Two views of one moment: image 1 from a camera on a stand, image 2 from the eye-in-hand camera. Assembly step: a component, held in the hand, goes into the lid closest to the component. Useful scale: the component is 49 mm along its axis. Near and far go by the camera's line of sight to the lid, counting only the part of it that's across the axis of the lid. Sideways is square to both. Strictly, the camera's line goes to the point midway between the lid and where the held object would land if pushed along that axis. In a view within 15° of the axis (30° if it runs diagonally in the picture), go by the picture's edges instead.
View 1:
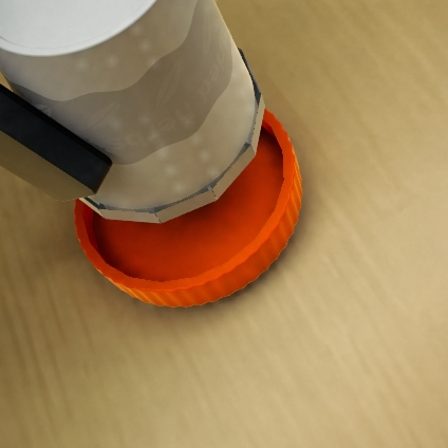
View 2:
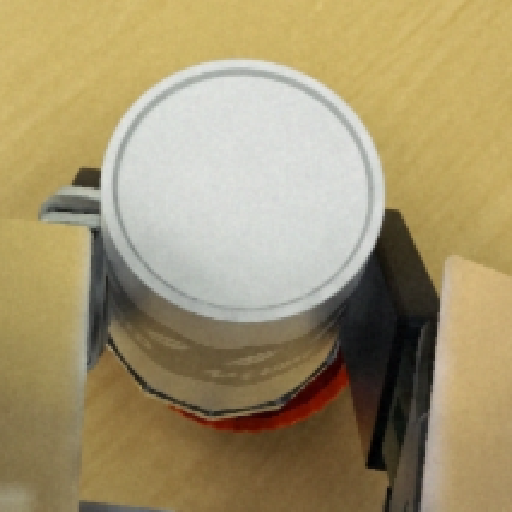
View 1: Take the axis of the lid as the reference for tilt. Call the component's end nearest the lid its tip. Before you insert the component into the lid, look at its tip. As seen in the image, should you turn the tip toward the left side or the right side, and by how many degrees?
The right side, 3 degrees
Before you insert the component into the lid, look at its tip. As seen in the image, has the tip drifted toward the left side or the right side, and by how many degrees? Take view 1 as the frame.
The left side, 3 degrees
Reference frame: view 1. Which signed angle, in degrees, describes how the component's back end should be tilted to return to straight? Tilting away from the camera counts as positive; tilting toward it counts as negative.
+6°
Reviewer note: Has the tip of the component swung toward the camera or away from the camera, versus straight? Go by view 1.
The tip has swung 6° away from the camera.
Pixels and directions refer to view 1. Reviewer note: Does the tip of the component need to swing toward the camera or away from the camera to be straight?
The tip needs to swing 6° toward the camera.
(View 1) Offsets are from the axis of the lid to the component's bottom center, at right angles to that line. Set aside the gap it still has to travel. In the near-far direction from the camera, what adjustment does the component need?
Move it nearer the camera.
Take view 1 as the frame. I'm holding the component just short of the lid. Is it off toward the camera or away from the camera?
It's off away from the camera.
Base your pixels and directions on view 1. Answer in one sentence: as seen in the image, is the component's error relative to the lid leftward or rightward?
Its error is rightward.
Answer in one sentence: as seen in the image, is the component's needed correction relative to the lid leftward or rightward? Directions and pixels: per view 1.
Its needed correction is leftward.
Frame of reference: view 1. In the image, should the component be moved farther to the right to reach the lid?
No
